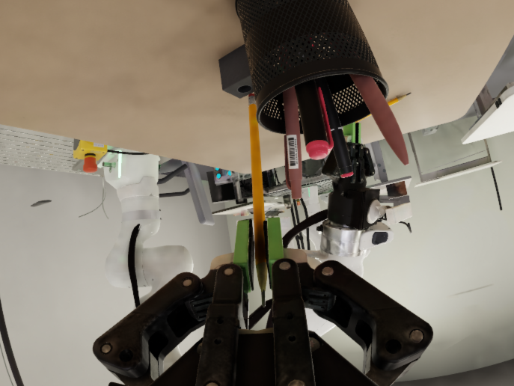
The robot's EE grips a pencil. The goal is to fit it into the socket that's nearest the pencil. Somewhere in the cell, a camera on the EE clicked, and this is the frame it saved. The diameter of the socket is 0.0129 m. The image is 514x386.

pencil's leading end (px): (252, 95)
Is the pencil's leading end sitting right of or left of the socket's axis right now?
right
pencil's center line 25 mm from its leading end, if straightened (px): (256, 119)
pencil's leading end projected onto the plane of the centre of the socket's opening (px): (251, 92)
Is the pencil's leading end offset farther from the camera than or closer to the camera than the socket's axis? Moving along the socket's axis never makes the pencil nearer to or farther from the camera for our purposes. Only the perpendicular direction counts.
farther
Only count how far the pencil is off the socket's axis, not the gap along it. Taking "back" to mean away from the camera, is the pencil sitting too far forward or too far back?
too far back
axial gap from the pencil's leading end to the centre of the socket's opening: 3.1 mm
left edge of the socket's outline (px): (237, 90)
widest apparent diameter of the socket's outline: 14 px
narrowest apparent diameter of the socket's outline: 7 px
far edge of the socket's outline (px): (245, 92)
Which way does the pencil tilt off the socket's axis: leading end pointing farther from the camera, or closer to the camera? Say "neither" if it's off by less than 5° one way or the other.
farther
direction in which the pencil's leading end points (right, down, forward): [-0.03, -0.83, 0.56]
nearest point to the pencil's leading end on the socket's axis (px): (245, 92)
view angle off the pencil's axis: 37°
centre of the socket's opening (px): (244, 89)
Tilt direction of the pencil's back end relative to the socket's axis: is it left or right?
left
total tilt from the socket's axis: 24°
